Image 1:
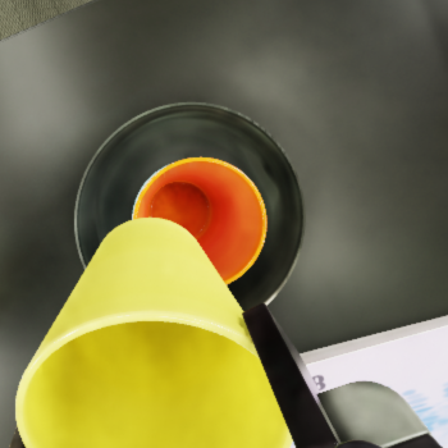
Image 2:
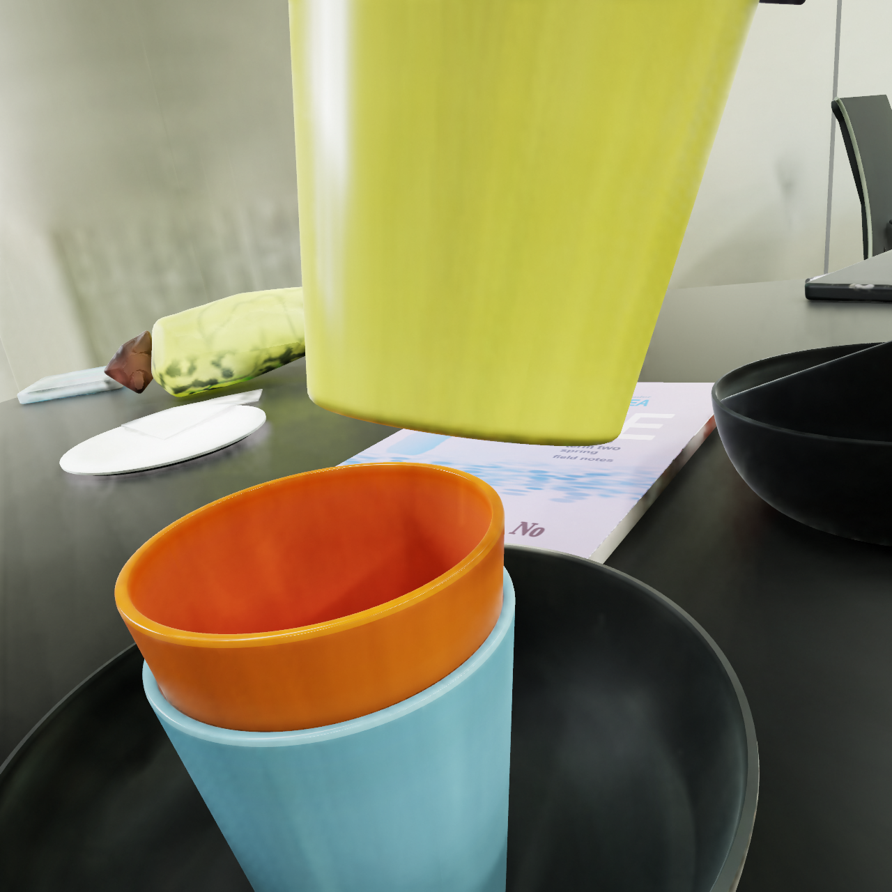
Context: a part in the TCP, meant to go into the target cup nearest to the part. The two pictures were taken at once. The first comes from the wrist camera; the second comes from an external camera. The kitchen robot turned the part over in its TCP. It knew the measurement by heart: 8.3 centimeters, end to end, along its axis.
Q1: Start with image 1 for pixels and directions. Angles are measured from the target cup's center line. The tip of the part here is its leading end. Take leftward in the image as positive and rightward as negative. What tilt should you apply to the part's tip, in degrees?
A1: 2°

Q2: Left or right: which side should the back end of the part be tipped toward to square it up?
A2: Right

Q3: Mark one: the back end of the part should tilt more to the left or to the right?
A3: right

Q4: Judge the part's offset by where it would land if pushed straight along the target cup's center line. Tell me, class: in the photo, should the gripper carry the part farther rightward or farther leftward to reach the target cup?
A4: It should carry it farther rightward.

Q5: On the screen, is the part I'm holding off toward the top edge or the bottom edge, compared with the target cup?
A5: bottom

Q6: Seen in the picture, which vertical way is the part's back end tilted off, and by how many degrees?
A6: Down, 18°

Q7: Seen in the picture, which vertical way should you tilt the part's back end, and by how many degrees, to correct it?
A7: Up, 18°

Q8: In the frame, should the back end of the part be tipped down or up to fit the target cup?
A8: up
